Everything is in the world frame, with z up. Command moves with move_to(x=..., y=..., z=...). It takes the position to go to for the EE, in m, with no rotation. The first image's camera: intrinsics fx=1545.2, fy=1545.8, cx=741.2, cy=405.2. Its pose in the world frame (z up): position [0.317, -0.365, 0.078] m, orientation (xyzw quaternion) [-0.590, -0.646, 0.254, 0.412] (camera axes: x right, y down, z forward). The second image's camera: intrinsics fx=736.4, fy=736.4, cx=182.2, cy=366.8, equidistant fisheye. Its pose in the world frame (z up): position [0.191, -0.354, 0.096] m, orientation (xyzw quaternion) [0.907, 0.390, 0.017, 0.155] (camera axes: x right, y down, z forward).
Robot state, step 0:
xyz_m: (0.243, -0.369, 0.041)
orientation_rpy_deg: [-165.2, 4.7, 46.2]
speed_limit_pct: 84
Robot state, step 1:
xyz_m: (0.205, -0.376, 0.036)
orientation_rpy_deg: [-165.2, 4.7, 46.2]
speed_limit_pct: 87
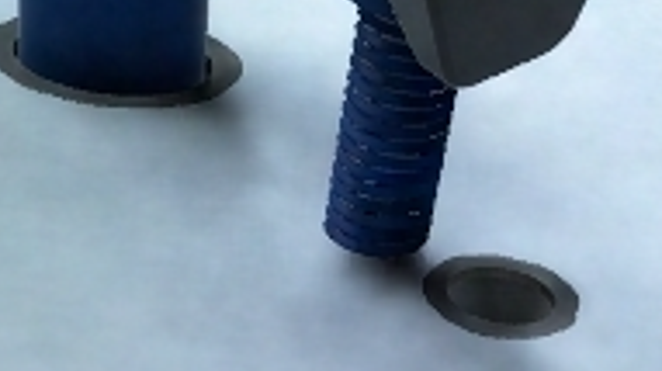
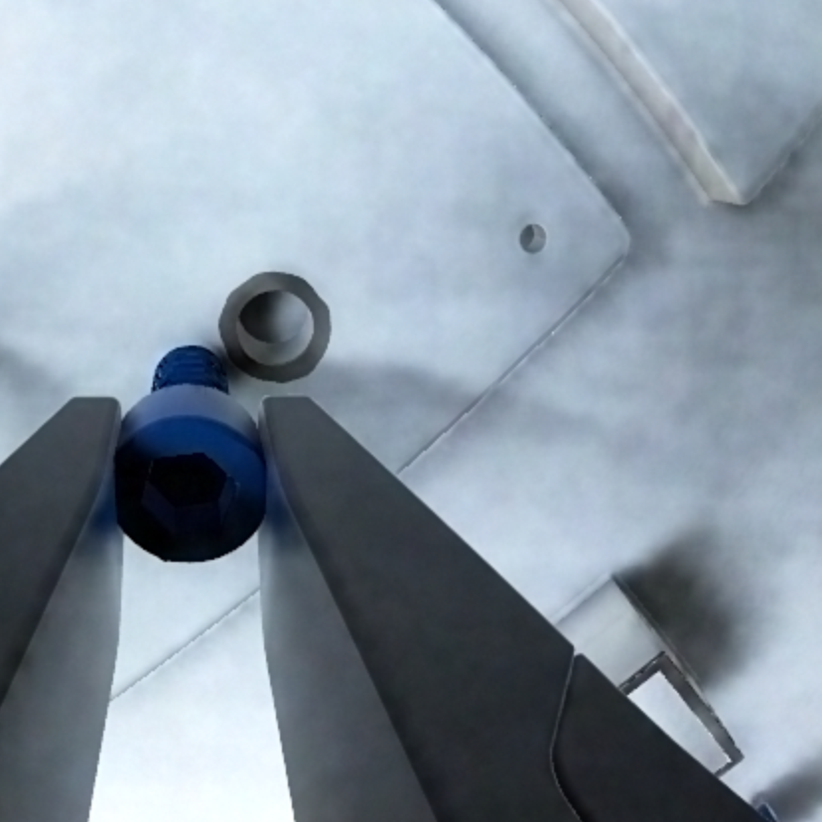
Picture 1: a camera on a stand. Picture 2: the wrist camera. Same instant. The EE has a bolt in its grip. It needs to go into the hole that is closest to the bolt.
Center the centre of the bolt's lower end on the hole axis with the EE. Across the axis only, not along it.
move_to(x=0.208, y=-0.365, z=0.036)
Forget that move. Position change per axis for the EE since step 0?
(-0.038, -0.007, -0.005)
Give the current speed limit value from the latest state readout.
87%
